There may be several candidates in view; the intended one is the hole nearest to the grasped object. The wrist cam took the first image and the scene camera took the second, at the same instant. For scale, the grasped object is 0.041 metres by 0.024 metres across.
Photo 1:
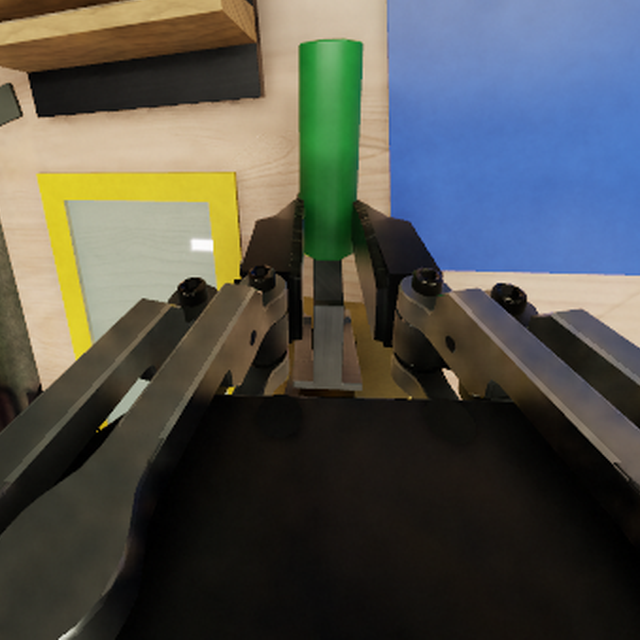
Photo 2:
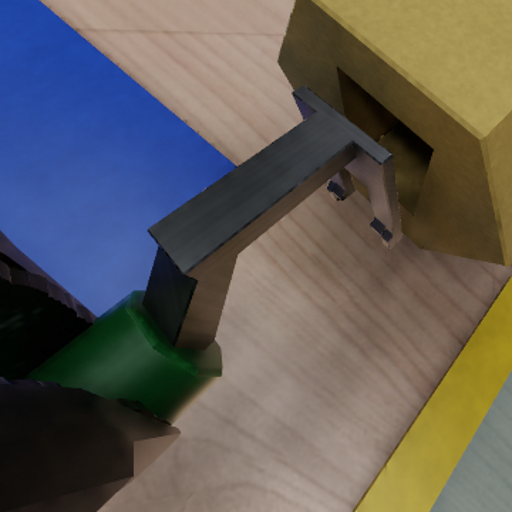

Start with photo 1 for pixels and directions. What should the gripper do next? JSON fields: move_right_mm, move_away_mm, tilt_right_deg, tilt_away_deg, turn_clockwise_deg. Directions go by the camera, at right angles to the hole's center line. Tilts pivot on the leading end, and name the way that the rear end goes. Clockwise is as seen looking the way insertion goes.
{"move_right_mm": -0.1, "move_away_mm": -0.2, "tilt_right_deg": 0, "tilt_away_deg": 1, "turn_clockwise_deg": 9}
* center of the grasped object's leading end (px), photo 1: (324, 348)
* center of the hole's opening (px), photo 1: (324, 362)
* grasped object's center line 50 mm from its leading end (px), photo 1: (326, 232)
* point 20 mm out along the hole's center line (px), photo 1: (325, 319)
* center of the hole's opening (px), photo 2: (382, 156)
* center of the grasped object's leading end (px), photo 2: (362, 174)
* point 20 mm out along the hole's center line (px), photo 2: (316, 214)
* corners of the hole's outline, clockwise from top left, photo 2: (336, 65), (433, 149), (413, 216), (352, 160)
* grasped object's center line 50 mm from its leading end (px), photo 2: (141, 363)
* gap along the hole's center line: 7 mm
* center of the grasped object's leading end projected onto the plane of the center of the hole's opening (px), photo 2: (382, 156)
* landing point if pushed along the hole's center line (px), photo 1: (324, 362)
